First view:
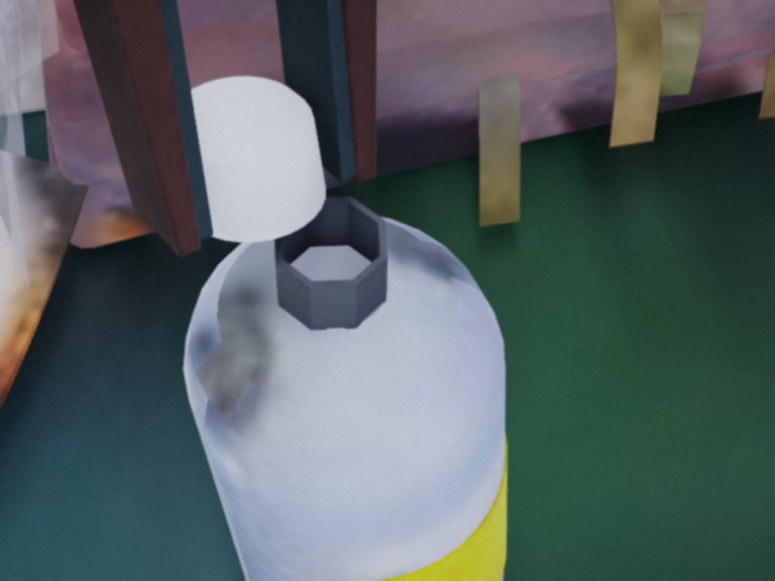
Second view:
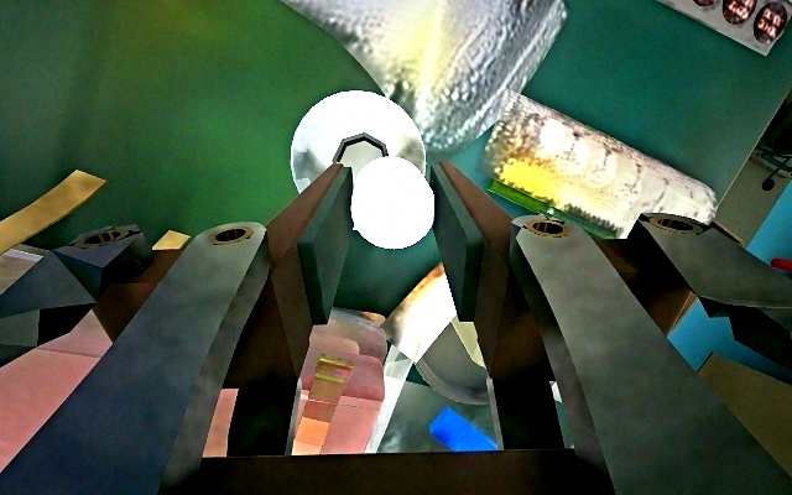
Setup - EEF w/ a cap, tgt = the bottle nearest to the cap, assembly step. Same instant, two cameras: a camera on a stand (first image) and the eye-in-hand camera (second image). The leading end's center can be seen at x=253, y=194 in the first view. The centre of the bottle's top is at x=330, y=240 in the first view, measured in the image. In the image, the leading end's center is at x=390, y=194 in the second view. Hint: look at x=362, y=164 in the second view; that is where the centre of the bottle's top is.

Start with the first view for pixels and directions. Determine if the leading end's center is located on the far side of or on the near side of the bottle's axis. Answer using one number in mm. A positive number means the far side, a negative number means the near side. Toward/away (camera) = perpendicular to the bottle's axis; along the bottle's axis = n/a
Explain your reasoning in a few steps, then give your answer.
Leading end at x=253, y=194, bottle at x=330, y=240
Gap along the axis ≈ 8.3 mm
Pushed straight on, it lands at x=255, y=221
Its miss has a component of 22.5 px to the far side
Scale that way ≈ 4.04 px/mm
Offset = 22.5 / 4.04 = 5.6 mm
=> 5.6
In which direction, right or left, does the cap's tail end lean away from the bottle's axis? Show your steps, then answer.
Leading end at x=253, y=194
10 mm back along its center line: x=248, y=153
If it were straight, that would be at x=250, y=161
The difference has a component of 1.6 px left
At about 5.34 px/mm, that's 1.6 / 5.34 = 0.3 mm
Its tail end leans asin(0.3 / 10) = 2° that way, so its leading end points right
=> Left
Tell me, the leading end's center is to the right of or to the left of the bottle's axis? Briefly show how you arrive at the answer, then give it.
Leading end at x=253, y=194, bottle at x=330, y=240
Gap along the axis ≈ 8.3 mm
Pushed straight on, it lands at x=255, y=221
Its miss has a component of 74.2 px left
Scale that way ≈ 5.09 px/mm
Offset = 74.2 / 5.09 = 14.6 mm
=> Left
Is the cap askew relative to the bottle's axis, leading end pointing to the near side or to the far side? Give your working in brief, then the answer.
Leading end at x=253, y=194
10 mm back along its center line: x=248, y=153
If it were straight, that would be at x=250, y=161
The difference has a component of 8.5 px to the far side
At about 4.07 px/mm, that's 8.5 / 4.07 = 2.1 mm
Its tail end leans asin(2.1 / 10) = 12° that way, so its leading end points to the near side
=> Near side
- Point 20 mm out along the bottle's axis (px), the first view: x=329, y=174
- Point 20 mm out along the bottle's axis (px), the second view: x=361, y=161
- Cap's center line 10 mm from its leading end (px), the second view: x=390, y=202
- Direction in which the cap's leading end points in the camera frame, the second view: [-0.02, -0.41, 0.91]
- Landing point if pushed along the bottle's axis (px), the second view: x=388, y=193
